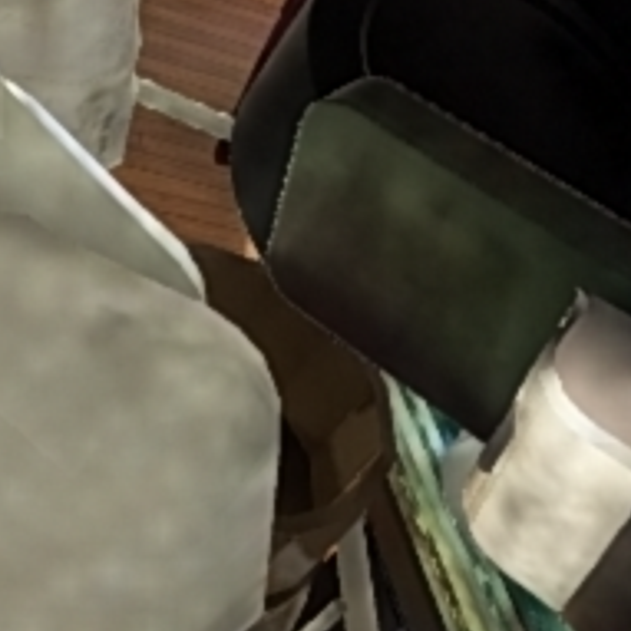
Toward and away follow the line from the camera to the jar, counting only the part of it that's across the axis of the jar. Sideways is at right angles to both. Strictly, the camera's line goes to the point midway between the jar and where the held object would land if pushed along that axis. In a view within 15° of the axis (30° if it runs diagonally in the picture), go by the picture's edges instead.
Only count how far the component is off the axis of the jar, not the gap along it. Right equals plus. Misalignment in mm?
4 mm

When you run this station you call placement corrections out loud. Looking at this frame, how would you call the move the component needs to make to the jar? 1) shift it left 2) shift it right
1

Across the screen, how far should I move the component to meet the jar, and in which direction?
4 mm to the left

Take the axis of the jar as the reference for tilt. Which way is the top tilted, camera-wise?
Toward the camera.

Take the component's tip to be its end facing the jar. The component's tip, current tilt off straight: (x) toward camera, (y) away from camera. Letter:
y

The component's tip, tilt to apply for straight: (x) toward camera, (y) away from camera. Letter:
x

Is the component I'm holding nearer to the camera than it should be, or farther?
It's farther than it should be.

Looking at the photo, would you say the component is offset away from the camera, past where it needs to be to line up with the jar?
Yes

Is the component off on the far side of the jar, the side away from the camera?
Yes
